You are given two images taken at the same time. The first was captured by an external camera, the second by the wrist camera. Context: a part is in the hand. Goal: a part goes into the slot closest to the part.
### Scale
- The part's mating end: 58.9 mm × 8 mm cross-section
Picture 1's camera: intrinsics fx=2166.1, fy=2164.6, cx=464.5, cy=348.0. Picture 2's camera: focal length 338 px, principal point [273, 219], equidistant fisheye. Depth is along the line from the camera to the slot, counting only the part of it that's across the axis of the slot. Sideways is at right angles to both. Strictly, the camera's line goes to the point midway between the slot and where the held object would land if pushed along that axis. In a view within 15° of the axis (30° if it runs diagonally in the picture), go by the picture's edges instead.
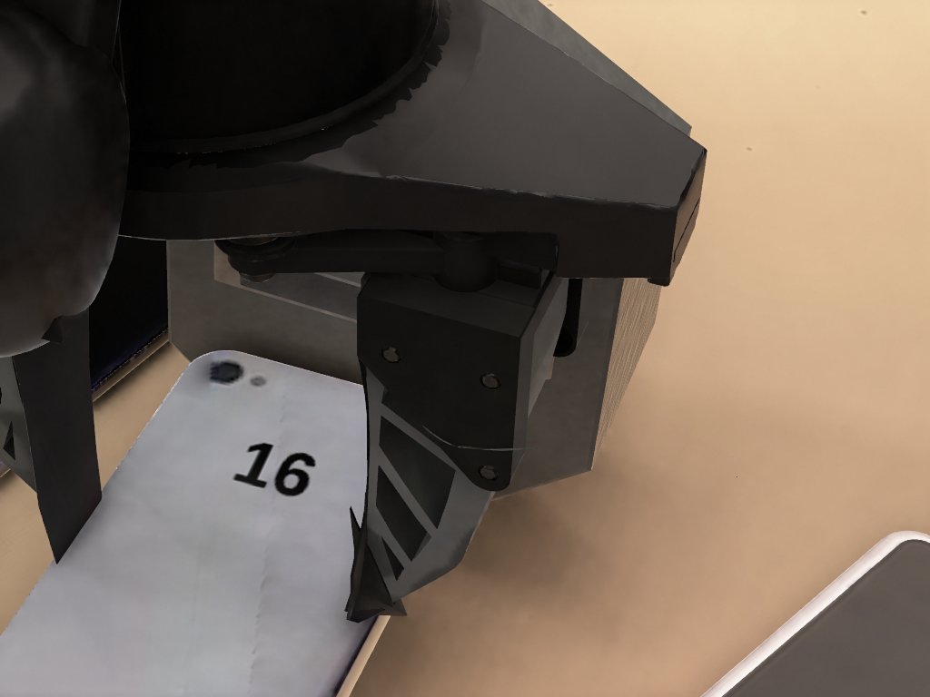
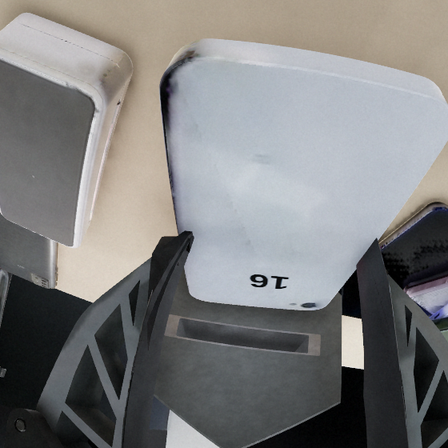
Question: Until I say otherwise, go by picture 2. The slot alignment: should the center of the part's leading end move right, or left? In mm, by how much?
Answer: left, 2.6 mm
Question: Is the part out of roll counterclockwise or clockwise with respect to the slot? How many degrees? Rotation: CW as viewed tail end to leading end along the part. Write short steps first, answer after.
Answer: Across its leading end, its midline runs from [200, 292] to [313, 303]
Matched to the slot, that would run from [200, 290] to [313, 305]
So it's rolled about 3° counterclockwise
Answer: counterclockwise, 3°
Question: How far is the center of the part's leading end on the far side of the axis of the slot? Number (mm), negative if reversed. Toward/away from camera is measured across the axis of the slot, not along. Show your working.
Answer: Picture 2: leading end at [257, 298], slot at [243, 336]
Picture 1: leading end at [341, 392], slot at [381, 310]
Let g be the gap along the axis, d the offset away from picture 2's camera, and s the offset to the right in picture 2
s ≈ 2.6 mm
In picture 2 it looks 17.9 mm out along the axis: 0.26 g + 0.96 d - 0.03 s = 17.9
In picture 1 it looks 17.9 mm out along the axis: 0.71 g + 0.68 d + 0.16 s = 17.9
Solving: g = 9.0 mm, d = 16.3 mm
Answer: 16.3
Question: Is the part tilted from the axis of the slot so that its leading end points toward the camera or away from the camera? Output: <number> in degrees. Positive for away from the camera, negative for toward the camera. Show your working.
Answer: Leading end at [257, 298]
50 mm back along its center line: [273, 241]
If it were straight, that would be at [271, 240]
The difference has a component of 1.0 px toward the camera
At about 2.69 px/mm, that's 1.0 / 2.69 = 0.4 mm
Its tail end leans asin(0.4 / 50) = 0° that way
Answer: 0
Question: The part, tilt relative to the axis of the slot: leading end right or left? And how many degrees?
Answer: left, 1°
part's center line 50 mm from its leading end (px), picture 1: [236, 567]
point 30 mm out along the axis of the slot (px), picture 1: [323, 410]
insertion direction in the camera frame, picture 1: [0.33, -0.63, 0.70]
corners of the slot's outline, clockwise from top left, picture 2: [179, 317], [308, 335], [308, 353], [175, 335]
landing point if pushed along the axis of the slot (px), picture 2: [255, 305]
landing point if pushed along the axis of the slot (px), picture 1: [358, 362]
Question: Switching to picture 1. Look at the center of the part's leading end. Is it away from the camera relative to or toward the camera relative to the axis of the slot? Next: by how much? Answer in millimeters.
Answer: away, 16.3 mm
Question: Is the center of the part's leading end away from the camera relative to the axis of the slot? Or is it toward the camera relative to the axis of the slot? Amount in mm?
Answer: away, 16.3 mm
